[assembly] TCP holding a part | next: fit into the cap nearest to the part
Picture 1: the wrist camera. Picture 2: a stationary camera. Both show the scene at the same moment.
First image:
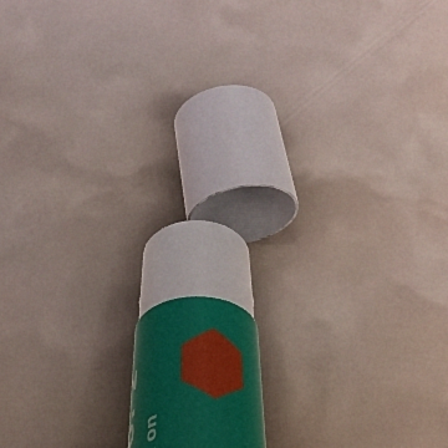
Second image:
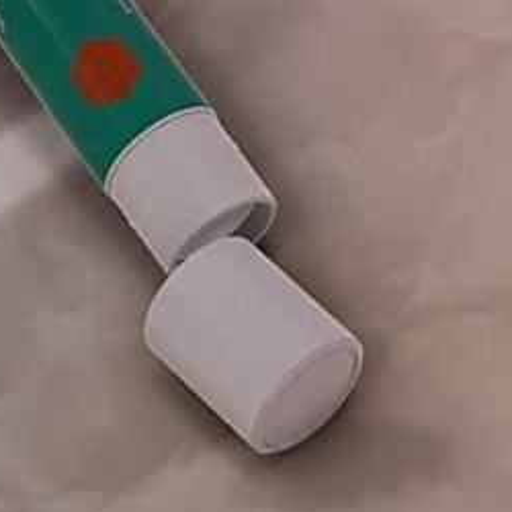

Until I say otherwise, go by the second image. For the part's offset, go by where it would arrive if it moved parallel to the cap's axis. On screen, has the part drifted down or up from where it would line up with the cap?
Up
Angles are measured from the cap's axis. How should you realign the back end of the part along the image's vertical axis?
Tilt it down
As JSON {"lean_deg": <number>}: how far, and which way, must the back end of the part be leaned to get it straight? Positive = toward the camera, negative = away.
{"lean_deg": -8.2}
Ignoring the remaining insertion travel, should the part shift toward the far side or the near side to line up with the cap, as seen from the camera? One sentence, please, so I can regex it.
It should shift toward the near side.
